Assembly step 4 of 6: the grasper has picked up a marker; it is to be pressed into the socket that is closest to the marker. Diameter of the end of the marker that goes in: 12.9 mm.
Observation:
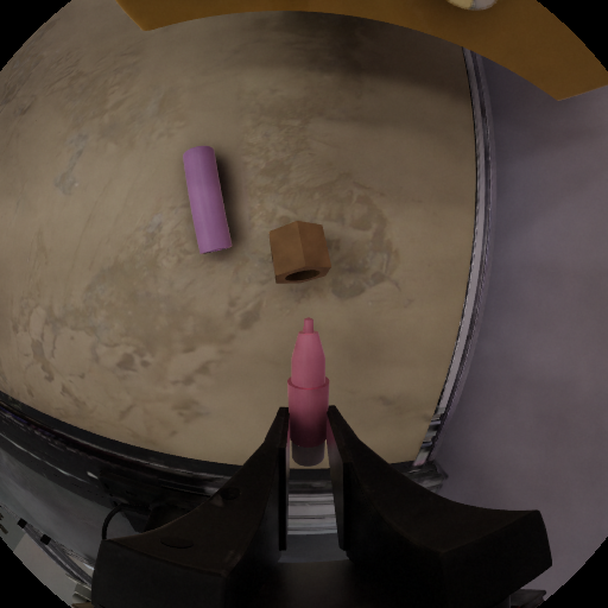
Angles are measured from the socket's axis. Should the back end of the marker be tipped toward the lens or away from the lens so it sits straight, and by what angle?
Toward the lens, 15°
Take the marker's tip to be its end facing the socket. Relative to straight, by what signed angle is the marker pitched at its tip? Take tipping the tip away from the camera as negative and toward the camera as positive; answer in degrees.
+15°
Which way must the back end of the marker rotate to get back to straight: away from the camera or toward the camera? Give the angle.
Toward the camera, 15°
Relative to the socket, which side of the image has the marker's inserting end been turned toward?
Right
